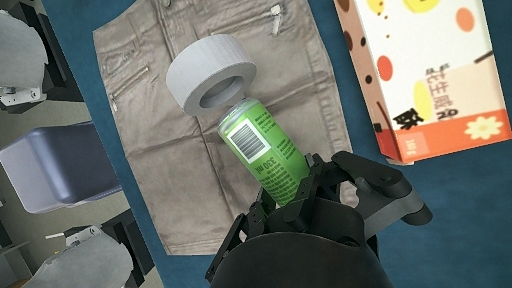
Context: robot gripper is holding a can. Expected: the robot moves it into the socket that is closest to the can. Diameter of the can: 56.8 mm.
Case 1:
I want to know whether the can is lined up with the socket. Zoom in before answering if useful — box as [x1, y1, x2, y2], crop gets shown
[170, 0, 370, 200]
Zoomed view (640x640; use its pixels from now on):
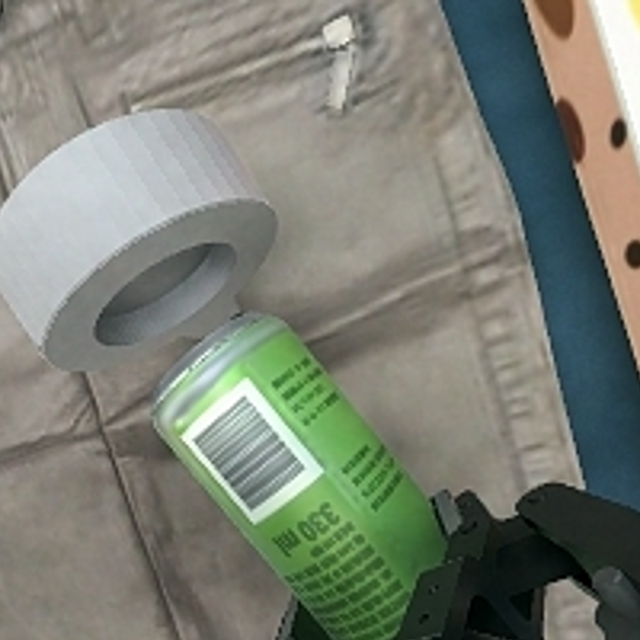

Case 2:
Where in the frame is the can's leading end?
(205, 357)

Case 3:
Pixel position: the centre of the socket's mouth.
(168, 298)

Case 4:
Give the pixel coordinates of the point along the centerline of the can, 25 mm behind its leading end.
(251, 414)

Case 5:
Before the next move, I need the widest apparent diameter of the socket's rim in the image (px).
165

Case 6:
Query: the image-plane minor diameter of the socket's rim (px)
63

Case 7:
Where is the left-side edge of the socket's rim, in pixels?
(99, 343)

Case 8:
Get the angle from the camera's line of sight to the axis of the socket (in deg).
70

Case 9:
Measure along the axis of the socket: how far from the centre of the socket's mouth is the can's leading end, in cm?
2.63 cm

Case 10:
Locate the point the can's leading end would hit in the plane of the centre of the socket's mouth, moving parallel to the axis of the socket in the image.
(162, 292)

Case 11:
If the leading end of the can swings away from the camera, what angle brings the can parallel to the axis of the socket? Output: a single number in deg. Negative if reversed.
2

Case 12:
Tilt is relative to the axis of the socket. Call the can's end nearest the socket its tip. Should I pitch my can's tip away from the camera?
Yes.

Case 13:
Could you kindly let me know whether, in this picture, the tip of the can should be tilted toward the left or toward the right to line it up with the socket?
The tip should be tilted toward the right.

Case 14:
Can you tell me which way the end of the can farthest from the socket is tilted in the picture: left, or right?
Right

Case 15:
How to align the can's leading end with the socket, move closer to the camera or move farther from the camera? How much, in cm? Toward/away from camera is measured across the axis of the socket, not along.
Unclear from this view: probably between 0.00 cm and 1.30 cm farther. A closer look or another angle would help.

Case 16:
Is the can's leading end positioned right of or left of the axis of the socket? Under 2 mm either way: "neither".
neither
